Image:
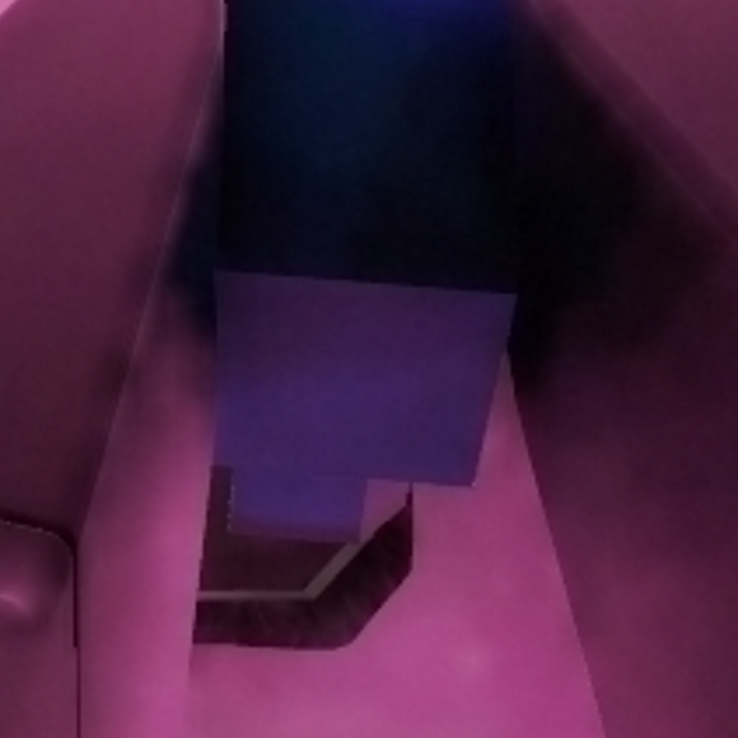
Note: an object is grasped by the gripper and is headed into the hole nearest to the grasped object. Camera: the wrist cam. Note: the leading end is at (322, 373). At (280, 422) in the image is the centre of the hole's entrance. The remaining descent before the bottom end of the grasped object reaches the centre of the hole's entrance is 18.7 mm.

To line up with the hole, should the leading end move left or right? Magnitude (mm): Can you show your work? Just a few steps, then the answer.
Leading end at (322, 373), hole at (280, 422)
Gap along the axis ≈ 18.7 mm
Pushed straight in, it lands at (296, 380)
Its miss has a component of 17.0 px right
Scale that way ≈ 18.51 px/mm
Offset = 17.0 / 18.51 = 0.9 mm
Answer: 0.9 mm left
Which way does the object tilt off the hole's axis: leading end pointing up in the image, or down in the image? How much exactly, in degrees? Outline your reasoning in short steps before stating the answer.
Leading end at (322, 373)
20 mm back along its center line: (350, 138)
If it were straight, that would be at (361, 363)
The difference has a component of 228.7 px up in the image
At about 25.18 px/mm, that's 228.7 / 25.18 = 9.1 mm
Its rear end leans asin(9.1 / 20) = 27° that way, so its leading end points down in the image
Answer: 27° down
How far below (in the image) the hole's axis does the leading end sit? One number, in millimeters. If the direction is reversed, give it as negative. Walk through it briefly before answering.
Leading end at (322, 373), hole at (280, 422)
Gap along the axis ≈ 18.7 mm
Pushed straight in, it lands at (296, 380)
Its miss has a component of 42.7 px up in the image
Scale that way ≈ 19.14 px/mm
Offset = 42.7 / 19.14 = 2.2 mm
Answer: -2.2
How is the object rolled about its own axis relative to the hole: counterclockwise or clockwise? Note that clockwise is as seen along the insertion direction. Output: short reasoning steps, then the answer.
Across its leading end, its midline runs from (239, 366) to (407, 380)
Matched to the hole, that would run from (238, 373) to (406, 372)
So it's rolled about 5° clockwise
Answer: clockwise
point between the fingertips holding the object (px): (324, 11)
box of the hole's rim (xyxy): [188, 250, 373, 601]
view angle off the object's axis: 28°
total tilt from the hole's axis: 27°
